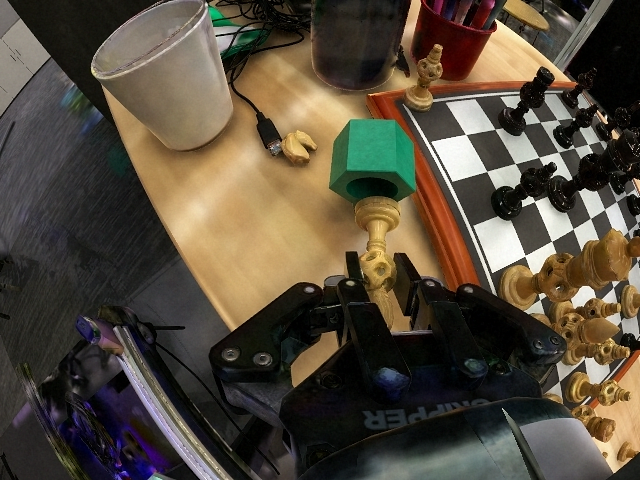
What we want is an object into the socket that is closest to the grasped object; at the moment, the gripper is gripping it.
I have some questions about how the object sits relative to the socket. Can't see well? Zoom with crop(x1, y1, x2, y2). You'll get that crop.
crop(280, 130, 500, 350)
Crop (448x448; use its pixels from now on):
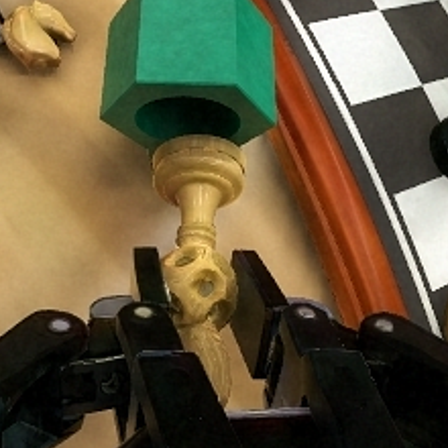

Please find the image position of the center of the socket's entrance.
(187, 122)

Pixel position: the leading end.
(199, 163)

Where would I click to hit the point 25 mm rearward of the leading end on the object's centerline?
(197, 231)

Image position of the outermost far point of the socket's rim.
(187, 144)

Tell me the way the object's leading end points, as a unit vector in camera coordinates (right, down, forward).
[0.12, -0.88, 0.46]

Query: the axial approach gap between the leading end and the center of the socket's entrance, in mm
4

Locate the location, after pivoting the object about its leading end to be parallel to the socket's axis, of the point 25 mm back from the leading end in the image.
(195, 237)

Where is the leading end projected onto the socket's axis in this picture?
(187, 133)

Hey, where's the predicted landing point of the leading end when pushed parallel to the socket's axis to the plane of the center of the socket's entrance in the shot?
(199, 152)

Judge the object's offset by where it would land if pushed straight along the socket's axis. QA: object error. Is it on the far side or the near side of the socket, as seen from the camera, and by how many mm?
Far side, 22 mm

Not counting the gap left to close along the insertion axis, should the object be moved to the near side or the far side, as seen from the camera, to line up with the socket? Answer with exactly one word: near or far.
near

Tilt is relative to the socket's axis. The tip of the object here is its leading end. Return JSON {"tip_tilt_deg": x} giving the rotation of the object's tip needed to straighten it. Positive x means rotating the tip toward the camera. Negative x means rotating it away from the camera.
{"tip_tilt_deg": 12}

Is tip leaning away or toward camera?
away
